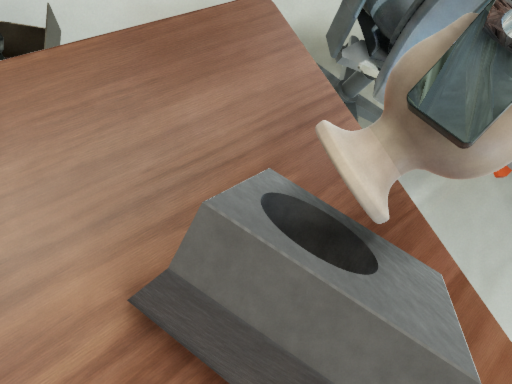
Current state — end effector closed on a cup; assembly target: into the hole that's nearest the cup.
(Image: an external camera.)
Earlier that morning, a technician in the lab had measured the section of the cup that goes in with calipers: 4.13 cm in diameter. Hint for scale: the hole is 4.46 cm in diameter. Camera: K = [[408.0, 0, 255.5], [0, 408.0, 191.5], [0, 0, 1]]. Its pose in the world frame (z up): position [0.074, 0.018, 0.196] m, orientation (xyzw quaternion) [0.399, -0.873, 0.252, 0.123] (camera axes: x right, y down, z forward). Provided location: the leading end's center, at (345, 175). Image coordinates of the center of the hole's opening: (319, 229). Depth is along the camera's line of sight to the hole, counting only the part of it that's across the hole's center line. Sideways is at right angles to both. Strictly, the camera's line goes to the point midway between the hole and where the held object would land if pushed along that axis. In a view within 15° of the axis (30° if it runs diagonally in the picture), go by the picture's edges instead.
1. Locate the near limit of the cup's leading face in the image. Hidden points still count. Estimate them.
(343, 181)
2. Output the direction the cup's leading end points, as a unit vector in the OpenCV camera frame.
[-0.80, 0.53, 0.28]
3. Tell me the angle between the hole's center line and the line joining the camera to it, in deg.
72°
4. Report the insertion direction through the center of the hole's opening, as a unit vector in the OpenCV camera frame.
[-0.47, 0.83, 0.31]
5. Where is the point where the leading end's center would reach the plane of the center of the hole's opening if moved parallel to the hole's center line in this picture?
(319, 216)
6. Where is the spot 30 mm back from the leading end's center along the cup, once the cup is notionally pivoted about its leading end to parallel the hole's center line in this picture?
(394, 98)
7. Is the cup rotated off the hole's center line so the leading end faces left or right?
Left
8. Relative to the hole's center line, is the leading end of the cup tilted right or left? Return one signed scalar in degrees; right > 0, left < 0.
-26
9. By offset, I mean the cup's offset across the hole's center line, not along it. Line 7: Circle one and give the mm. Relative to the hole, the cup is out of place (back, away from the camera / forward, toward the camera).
Back, away from the camera, 13.5 mm
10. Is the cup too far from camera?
Yes
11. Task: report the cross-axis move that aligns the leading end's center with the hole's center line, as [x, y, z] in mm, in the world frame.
[-1.2, 10.4, 8.8]
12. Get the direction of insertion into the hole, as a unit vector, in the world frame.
[-0.33, 0.59, -0.74]
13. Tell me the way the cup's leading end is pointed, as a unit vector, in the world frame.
[0.12, 0.65, -0.75]
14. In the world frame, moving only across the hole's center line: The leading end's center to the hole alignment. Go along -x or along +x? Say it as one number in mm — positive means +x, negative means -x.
-1.2
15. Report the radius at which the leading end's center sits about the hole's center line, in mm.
13.7 mm
